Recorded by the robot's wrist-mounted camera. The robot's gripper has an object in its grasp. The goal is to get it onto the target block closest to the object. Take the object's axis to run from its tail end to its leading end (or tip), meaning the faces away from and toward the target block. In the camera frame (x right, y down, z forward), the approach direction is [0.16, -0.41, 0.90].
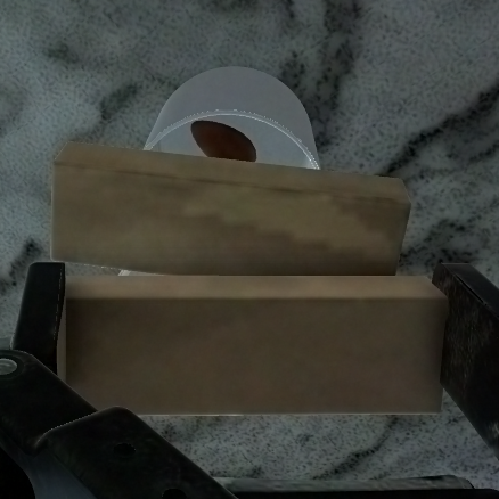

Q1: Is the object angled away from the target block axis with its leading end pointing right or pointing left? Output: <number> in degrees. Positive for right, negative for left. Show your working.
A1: Leading end at (241, 330)
10 mm back along its center line: (250, 349)
If it were straight, that would be at (239, 357)
The difference has a component of 10.0 px right
At about 5.19 px/mm, that's 10.0 / 5.19 = 1.9 mm
Its tail end leans asin(1.9 / 10) = 11° that way, so its leading end points left
Final answer: -11

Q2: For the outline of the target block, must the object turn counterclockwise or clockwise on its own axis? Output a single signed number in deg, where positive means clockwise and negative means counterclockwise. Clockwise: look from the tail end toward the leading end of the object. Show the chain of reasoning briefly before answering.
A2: Across its leading end, its midline runs from (58, 330) to (420, 330)
Matched to the target block, that would run from (59, 319) to (418, 340)
So it's rolled about 4° counterclockwise
Final answer: +4

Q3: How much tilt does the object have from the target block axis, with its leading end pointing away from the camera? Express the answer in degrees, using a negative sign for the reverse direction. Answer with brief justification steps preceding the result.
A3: Leading end at (241, 330)
10 mm back along its center line: (250, 349)
If it were straight, that would be at (239, 357)
The difference has a component of 7.6 px toward the camera
At about 4.34 px/mm, that's 7.6 / 4.34 = 1.8 mm
Its tail end leans asin(1.8 / 10) = 10° that way, so its leading end points away from the camera
Final answer: +10

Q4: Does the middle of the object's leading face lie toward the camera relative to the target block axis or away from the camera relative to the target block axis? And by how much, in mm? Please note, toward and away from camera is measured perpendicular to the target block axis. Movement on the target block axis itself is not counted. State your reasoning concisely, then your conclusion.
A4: Leading end at (241, 330), target block at (221, 234)
Gap along the axis ≈ 13.2 mm
Pushed straight on, it lands at (243, 299)
Its miss has a component of 62.8 px away from the camera
Scale that way ≈ 4.09 px/mm
Offset = 62.8 / 4.09 = 15.4 mm
Final answer: Away, 15.4 mm

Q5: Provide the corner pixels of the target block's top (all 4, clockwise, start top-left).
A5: (50, 159), (415, 203), (390, 308), (47, 261)

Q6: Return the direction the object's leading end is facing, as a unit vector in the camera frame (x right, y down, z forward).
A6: [-0.04, -0.25, 0.97]

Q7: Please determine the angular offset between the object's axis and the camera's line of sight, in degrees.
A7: 24 deg
